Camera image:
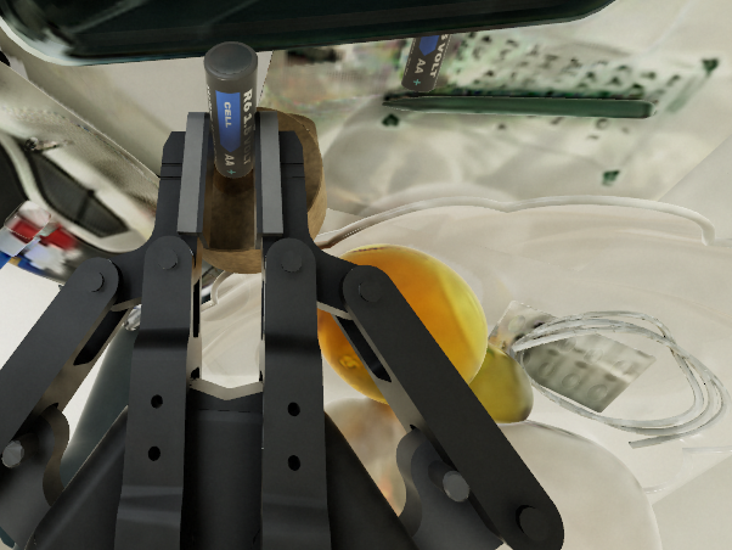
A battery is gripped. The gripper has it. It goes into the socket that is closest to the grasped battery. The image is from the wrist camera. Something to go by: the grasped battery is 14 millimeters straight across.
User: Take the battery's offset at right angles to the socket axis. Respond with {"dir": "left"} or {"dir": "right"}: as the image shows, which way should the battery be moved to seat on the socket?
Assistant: {"dir": "left"}
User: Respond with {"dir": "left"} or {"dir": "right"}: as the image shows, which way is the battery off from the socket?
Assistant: {"dir": "right"}
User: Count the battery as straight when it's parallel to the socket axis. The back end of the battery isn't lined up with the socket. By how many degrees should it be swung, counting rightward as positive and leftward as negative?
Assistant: -12.4°
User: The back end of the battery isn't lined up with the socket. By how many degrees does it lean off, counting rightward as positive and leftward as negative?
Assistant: +12.4°
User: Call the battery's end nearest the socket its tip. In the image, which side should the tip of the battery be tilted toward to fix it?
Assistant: Right
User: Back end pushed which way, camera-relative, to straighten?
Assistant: Away from the camera.
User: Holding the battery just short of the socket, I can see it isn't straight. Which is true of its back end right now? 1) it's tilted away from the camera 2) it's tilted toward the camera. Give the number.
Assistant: 2
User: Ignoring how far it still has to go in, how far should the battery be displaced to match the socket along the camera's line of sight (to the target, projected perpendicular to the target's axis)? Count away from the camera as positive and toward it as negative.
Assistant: +2.7 mm
